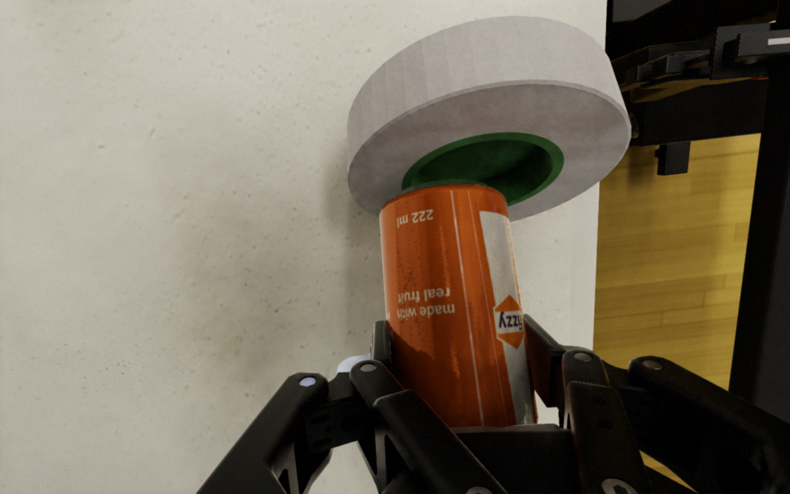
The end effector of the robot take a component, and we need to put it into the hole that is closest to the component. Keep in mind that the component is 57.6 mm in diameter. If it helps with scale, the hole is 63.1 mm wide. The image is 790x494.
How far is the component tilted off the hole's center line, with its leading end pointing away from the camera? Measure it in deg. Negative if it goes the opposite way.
-7
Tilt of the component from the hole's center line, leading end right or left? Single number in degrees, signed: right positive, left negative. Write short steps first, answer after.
Leading end at [440, 198]
50 mm back along its center line: [451, 307]
If it were straight, that would be at [452, 305]
The difference has a component of 1.6 px left
At about 2.36 px/mm, that's 1.6 / 2.36 = 0.7 mm
Its tail end leans asin(0.7 / 50) = 1° that way, so its leading end points right
Answer: 1
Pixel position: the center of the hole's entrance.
[479, 181]
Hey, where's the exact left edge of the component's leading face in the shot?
[390, 205]
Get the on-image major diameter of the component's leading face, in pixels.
106 px
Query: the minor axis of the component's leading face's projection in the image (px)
35 px
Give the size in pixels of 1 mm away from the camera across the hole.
1.0
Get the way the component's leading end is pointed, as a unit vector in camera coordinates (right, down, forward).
[-0.07, -0.97, 0.21]
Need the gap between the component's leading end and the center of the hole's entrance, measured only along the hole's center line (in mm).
5.5 mm
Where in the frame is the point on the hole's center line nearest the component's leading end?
[481, 192]
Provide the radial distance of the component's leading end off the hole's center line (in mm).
18.6 mm
